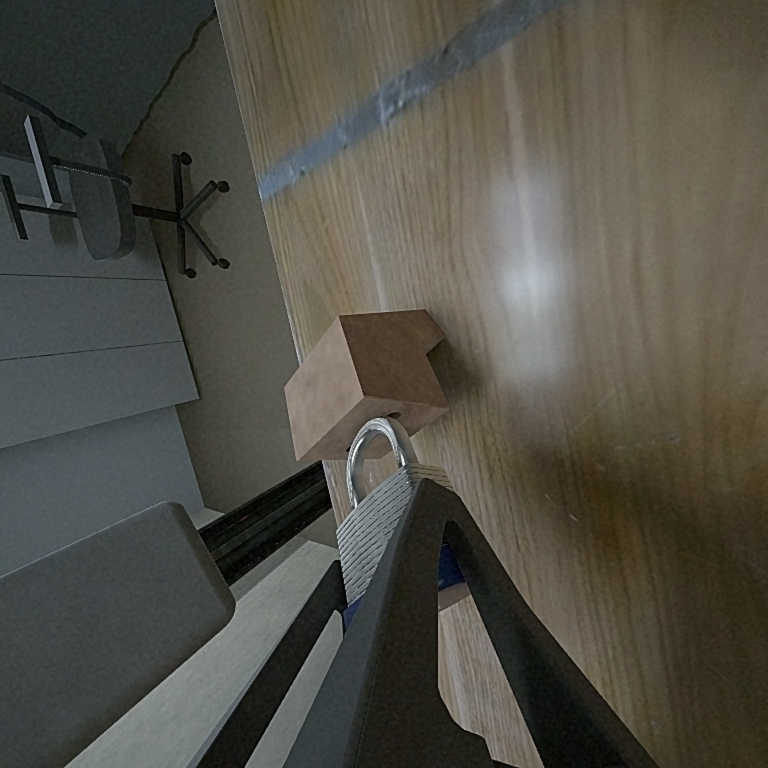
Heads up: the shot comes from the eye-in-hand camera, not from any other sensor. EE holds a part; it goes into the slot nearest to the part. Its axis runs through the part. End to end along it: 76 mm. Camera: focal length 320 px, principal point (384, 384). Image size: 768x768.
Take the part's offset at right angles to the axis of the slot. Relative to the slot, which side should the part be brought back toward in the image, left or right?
Right
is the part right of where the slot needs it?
no
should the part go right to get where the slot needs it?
yes
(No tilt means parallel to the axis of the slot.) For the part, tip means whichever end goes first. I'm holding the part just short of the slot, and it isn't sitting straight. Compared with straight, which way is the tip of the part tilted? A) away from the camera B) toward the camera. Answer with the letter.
A
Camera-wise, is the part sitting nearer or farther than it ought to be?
nearer
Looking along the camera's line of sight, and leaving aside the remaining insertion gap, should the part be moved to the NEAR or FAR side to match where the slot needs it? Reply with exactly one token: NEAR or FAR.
FAR
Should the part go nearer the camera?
No
